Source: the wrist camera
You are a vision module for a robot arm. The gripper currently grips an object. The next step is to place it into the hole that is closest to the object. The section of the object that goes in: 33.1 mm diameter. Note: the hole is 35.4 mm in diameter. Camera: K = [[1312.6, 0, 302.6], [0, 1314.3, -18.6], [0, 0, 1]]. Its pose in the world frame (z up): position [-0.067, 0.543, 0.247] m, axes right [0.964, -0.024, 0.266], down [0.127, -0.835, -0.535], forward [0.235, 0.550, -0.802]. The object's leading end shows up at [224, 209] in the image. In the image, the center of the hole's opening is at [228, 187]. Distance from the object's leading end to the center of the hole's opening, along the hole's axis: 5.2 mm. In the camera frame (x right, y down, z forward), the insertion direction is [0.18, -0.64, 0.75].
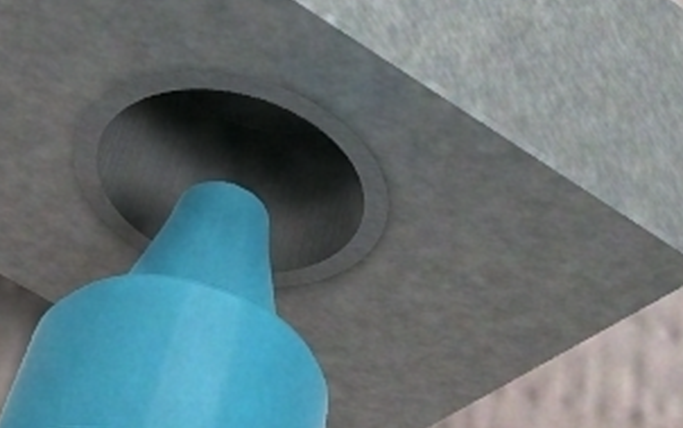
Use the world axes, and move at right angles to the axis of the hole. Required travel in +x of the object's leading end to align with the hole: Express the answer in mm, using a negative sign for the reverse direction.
-0.2

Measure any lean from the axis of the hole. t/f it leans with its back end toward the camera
true

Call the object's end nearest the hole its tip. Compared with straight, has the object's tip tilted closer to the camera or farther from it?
Farther from the camera.

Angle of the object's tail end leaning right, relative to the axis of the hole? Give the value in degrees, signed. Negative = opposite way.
1

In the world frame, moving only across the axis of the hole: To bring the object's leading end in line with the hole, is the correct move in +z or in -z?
-z

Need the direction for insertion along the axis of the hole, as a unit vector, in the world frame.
[0.26, 0.94, -0.21]

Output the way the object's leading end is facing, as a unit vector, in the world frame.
[0.26, 0.92, -0.28]

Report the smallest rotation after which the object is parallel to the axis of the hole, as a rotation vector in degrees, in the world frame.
[4, -1, 0]

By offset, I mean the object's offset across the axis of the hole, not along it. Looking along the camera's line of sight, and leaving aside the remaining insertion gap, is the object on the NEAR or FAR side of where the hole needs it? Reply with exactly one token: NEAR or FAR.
NEAR

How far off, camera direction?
1.9 mm too close to the camera.
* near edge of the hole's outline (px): [254, 96]
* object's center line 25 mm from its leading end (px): [180, 374]
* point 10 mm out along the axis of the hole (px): [211, 248]
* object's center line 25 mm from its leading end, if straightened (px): [175, 383]
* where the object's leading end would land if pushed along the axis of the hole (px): [233, 178]
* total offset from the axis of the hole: 2.0 mm
